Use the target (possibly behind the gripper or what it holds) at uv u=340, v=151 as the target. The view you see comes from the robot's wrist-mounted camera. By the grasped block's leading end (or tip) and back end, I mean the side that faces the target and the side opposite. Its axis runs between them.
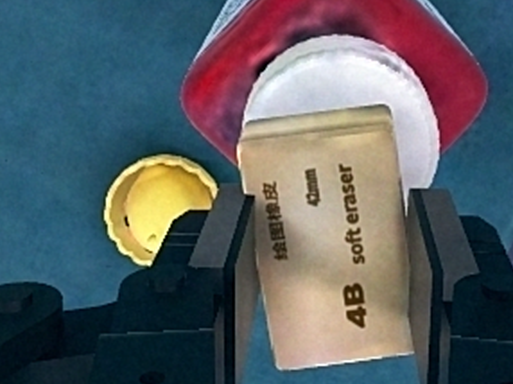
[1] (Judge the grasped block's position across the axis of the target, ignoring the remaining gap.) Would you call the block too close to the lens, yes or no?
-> No

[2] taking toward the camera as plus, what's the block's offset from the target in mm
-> -9.4 mm

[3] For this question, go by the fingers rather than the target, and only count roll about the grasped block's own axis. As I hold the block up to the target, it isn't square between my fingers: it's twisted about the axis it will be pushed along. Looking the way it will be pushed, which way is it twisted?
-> Counterclockwise

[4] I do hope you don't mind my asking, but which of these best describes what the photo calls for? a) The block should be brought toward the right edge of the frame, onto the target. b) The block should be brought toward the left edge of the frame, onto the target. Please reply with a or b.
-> a
